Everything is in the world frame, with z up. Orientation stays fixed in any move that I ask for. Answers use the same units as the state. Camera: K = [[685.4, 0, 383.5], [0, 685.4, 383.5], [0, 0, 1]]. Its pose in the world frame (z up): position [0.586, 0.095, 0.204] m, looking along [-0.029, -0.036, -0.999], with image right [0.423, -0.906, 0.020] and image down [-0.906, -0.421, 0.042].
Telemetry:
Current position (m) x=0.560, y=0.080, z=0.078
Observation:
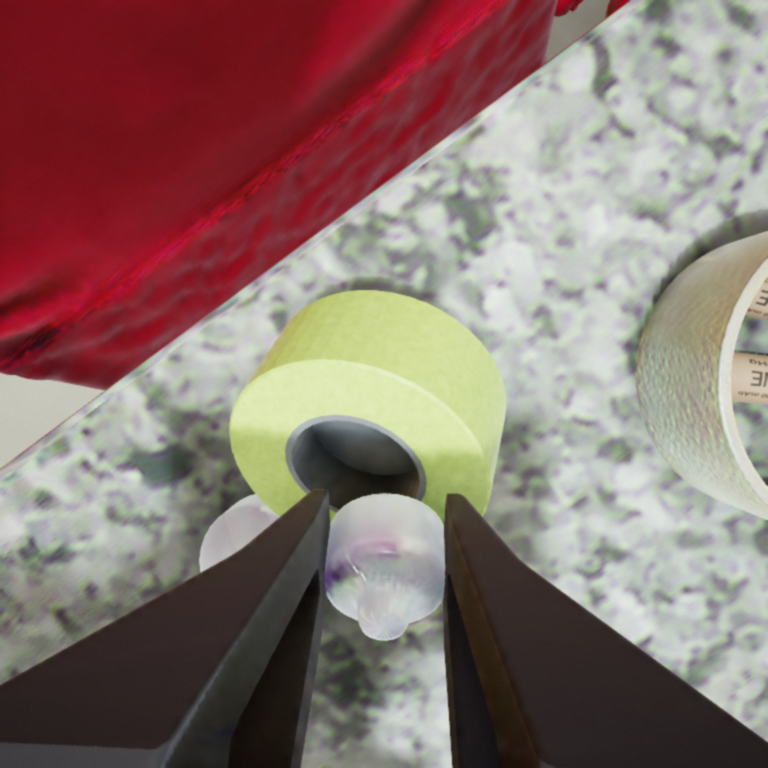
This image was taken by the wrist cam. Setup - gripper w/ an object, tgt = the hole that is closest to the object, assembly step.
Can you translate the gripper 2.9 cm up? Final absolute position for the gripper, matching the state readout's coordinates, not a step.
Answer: x=0.560, y=0.080, z=0.107
